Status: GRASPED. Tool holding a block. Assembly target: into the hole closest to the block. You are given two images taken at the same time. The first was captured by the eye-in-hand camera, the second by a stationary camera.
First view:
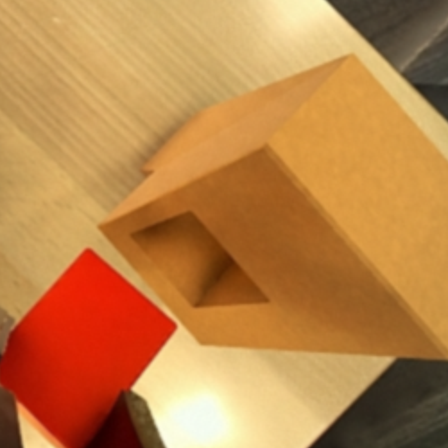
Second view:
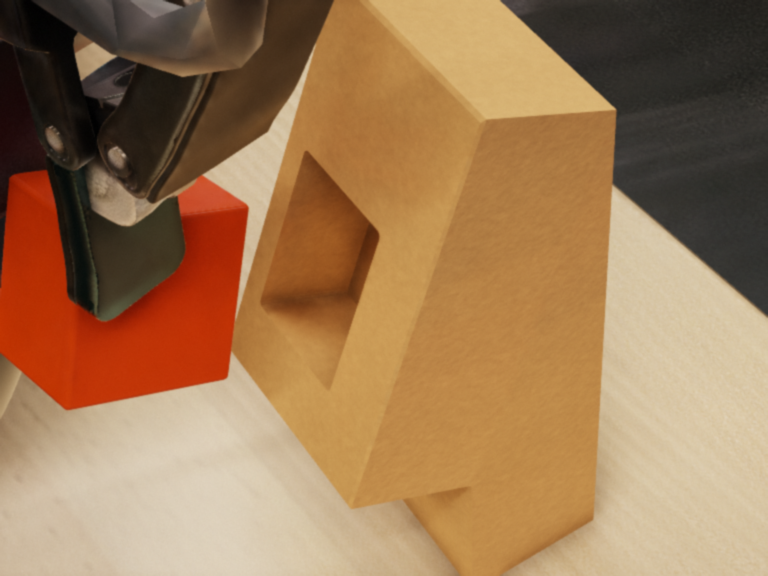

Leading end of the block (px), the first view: [117, 300]
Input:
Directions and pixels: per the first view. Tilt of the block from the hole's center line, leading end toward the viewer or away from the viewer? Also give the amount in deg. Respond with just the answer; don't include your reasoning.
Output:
1° toward
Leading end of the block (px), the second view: [201, 266]
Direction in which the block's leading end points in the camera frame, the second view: [0.78, -0.14, 0.60]
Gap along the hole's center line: 22.0 mm
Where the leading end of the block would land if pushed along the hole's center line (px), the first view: [170, 244]
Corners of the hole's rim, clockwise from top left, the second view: [305, 148], [381, 234], [329, 393], [259, 304]
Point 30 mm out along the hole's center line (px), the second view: [183, 286]
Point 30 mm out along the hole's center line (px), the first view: [118, 344]
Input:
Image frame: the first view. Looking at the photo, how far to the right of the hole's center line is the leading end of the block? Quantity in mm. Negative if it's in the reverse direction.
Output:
-7.6
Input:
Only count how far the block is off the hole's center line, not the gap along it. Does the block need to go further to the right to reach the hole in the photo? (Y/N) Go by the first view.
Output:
Y
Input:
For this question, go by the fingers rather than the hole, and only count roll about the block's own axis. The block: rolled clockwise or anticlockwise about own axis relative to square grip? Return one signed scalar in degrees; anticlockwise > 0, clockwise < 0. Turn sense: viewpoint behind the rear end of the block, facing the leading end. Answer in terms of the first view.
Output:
7
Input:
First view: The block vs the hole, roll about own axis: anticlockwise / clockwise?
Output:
Anticlockwise
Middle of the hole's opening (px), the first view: [191, 264]
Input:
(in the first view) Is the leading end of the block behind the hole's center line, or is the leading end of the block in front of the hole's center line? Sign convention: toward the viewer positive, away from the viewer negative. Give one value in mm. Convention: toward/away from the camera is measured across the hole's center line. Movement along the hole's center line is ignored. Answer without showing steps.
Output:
0.4
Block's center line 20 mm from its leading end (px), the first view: [67, 360]
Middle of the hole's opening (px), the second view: [317, 271]
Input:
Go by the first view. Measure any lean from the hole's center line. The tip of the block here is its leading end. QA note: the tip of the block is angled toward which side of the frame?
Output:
Left
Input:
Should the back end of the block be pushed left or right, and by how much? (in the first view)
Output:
Left, 4°
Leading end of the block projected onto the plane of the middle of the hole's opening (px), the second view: [297, 255]
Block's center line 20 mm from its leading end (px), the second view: [111, 280]
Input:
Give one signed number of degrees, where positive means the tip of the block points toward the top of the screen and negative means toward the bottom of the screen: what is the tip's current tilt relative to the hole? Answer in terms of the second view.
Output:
2
